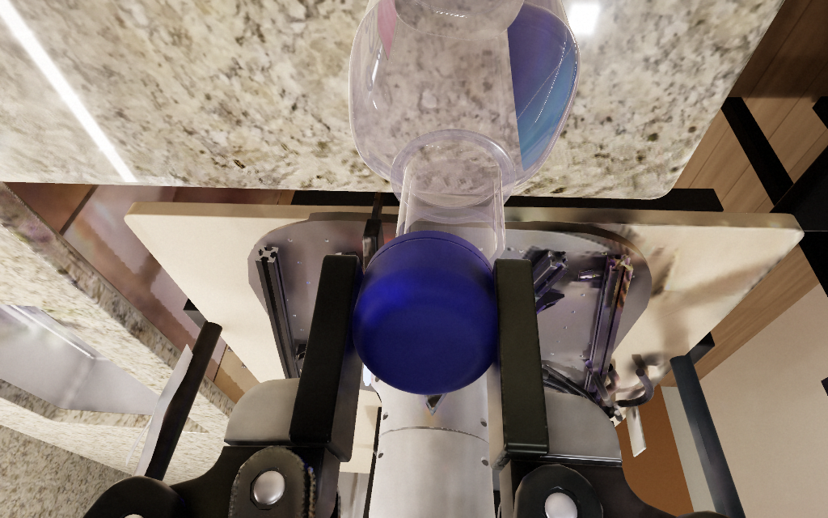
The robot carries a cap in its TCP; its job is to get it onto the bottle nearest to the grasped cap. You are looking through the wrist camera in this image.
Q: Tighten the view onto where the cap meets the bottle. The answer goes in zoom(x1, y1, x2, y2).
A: zoom(270, 150, 590, 470)
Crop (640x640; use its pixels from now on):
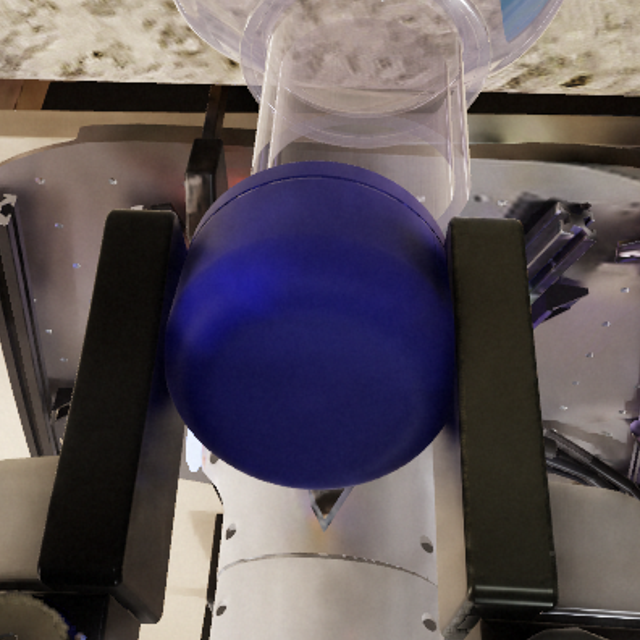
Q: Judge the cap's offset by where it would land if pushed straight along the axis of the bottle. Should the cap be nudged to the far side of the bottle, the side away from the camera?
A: No
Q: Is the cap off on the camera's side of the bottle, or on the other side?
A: the other side
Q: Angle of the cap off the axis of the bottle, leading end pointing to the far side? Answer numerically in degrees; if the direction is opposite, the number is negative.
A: +26
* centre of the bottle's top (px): [359, 188]
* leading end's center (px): [318, 281]
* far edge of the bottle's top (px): [354, 251]
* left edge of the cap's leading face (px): [187, 274]
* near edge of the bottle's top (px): [365, 111]
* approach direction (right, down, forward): [0.07, -0.80, 0.60]
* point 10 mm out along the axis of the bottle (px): [357, 260]
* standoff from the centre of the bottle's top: 9.0 mm
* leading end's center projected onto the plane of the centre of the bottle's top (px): [322, 218]
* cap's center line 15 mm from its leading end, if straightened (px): [310, 401]
